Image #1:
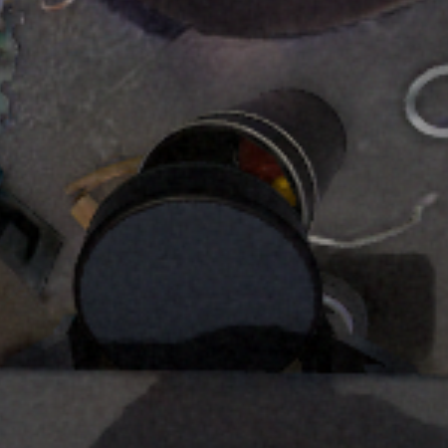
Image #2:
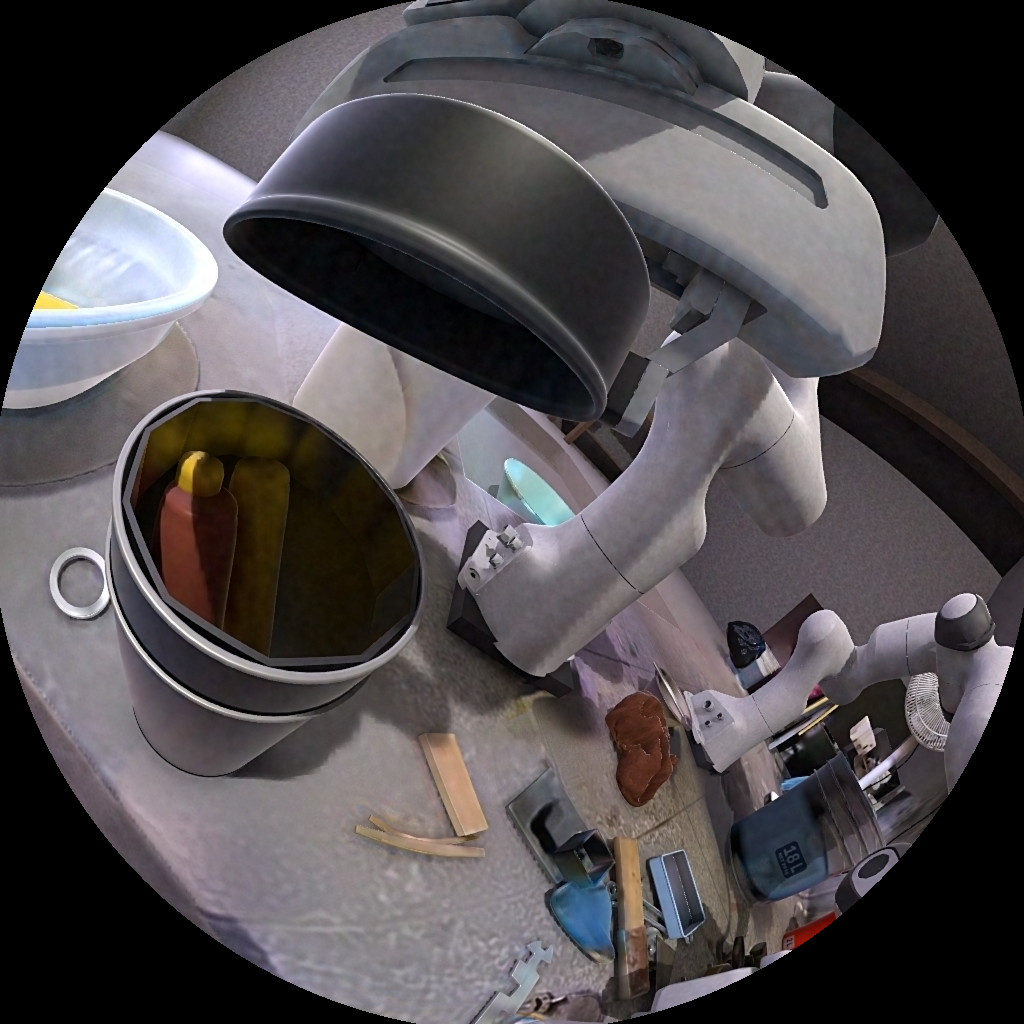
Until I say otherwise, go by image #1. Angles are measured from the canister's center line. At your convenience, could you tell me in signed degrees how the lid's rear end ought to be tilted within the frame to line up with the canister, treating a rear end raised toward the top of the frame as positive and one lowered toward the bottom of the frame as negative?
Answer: +7°
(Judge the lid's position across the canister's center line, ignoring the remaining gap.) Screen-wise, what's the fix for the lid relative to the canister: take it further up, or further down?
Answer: Take it further up on the screen.
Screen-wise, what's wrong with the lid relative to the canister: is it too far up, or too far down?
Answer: It's too far down on the screen.
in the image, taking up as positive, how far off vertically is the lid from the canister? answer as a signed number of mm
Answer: -8 mm
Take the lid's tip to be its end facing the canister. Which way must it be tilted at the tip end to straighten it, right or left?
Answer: right
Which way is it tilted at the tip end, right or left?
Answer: left
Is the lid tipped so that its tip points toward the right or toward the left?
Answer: Its tip points toward the left.
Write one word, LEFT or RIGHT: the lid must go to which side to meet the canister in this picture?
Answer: LEFT
